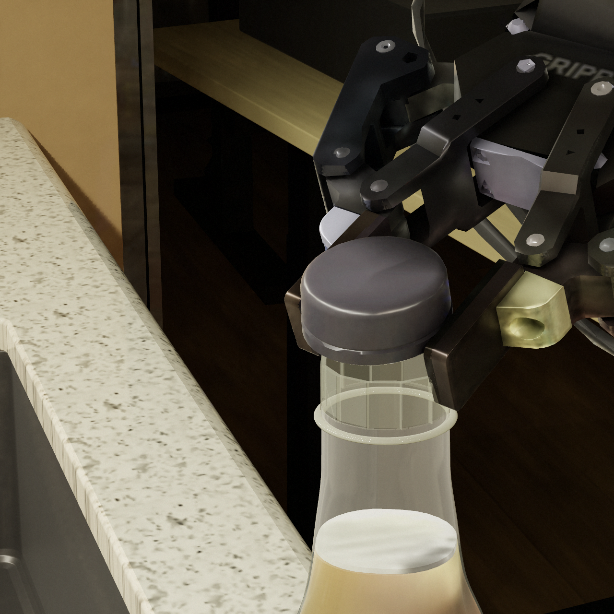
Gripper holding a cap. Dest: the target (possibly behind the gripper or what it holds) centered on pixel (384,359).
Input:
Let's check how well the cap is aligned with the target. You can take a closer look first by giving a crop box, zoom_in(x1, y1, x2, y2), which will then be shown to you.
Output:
zoom_in(260, 220, 520, 480)
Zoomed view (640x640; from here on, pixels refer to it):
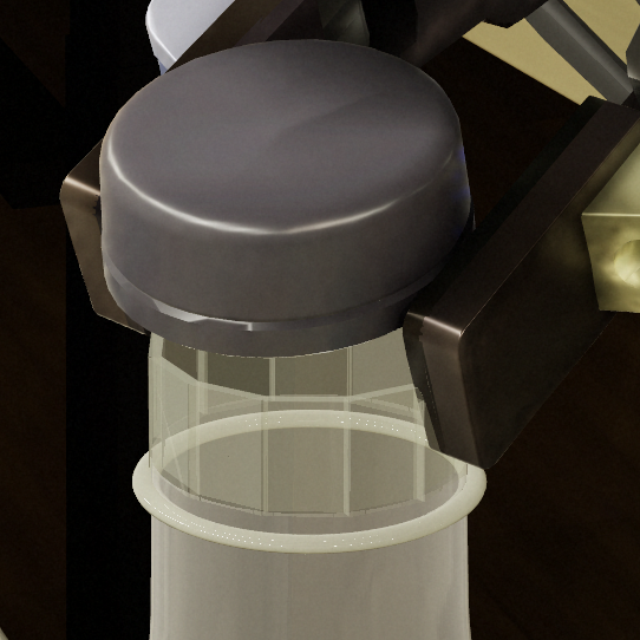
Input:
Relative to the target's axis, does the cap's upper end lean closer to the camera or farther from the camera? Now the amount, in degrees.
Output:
14 deg closer
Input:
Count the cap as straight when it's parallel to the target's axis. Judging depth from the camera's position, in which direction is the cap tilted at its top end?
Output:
Toward the camera's position
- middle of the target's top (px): (307,343)
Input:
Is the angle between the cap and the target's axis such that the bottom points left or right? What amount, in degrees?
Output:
4 deg right
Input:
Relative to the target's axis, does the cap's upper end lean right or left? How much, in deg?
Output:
4 deg left
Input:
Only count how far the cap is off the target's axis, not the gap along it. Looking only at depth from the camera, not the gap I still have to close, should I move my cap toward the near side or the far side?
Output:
Toward the near side.
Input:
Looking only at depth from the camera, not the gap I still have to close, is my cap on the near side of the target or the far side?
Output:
It's on the far side.
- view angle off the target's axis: 69 deg
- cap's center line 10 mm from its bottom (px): (284,173)
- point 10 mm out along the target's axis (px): (307,255)
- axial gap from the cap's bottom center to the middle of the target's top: 10.0 mm
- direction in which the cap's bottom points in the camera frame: [0.09, 0.84, 0.54]
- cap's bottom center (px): (290,252)
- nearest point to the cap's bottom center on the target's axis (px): (307,256)
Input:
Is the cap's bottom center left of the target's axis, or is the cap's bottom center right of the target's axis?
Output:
left
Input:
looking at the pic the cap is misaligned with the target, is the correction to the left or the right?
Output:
to the right
